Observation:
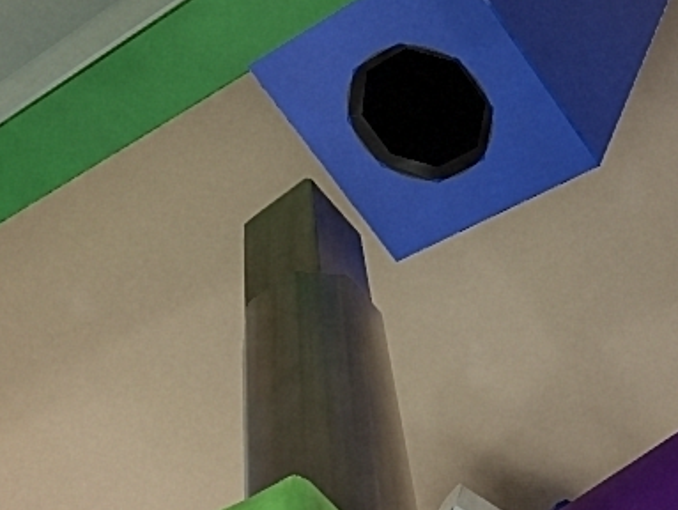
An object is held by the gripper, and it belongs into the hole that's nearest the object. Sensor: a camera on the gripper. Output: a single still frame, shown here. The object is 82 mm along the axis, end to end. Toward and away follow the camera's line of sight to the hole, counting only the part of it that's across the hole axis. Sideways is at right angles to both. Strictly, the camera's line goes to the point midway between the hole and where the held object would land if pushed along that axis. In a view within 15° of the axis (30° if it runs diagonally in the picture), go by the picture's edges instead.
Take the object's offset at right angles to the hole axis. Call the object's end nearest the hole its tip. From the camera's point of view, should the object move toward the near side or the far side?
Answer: Toward the near side.
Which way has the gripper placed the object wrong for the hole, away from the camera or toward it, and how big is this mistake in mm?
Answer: Away from the camera, 2.7 mm.
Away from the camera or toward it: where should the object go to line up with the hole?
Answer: Toward it
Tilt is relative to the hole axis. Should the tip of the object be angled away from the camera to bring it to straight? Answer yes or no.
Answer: no
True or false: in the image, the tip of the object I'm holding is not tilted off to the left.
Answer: False
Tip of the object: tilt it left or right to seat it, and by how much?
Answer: Right by 16°
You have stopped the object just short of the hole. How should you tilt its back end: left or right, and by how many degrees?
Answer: Left, 16°
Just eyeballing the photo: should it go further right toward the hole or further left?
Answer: It should go further right.
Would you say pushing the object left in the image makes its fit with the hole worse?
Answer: Yes
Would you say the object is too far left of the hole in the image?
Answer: Yes
